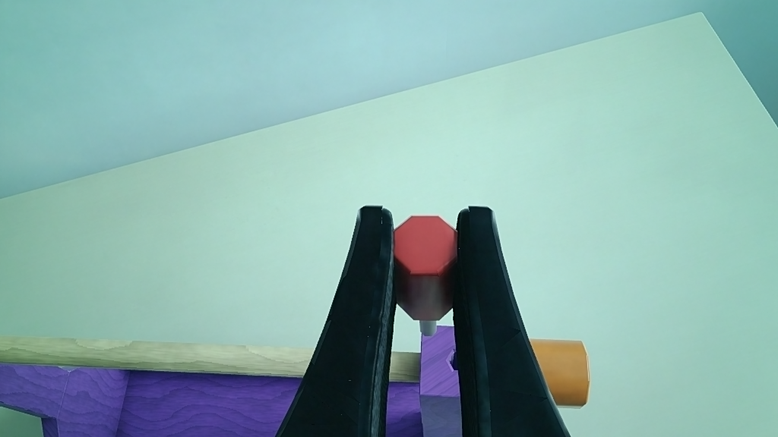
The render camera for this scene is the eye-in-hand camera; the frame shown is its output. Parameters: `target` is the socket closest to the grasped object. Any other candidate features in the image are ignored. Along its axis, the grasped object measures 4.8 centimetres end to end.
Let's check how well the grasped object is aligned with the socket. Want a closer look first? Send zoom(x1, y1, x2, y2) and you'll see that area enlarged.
zoom(320, 250, 480, 410)
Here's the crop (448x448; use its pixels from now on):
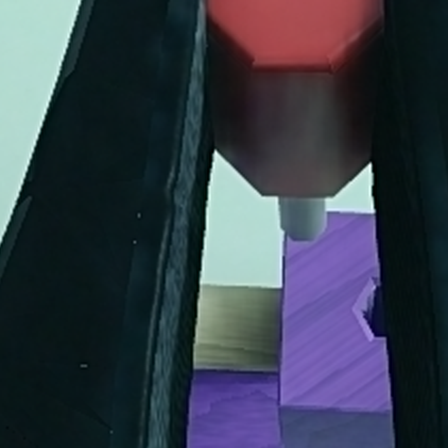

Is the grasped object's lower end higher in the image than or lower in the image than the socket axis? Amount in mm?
2.7 mm lower

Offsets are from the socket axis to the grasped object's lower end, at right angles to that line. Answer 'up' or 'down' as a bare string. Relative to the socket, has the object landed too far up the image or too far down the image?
down

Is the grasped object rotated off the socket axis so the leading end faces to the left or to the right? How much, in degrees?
0.4° right

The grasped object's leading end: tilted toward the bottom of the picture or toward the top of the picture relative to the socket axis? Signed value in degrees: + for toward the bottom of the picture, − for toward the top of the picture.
4.7

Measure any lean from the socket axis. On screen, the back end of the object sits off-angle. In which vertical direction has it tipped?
Up
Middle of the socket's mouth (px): (389, 309)
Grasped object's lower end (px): (303, 231)
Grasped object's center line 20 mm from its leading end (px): (299, 143)
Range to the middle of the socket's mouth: 20.7 cm

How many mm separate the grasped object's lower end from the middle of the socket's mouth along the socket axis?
Unclear from nearly end-on: about 28 to 50 mm. A side view would help.
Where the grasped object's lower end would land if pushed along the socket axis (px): (306, 335)
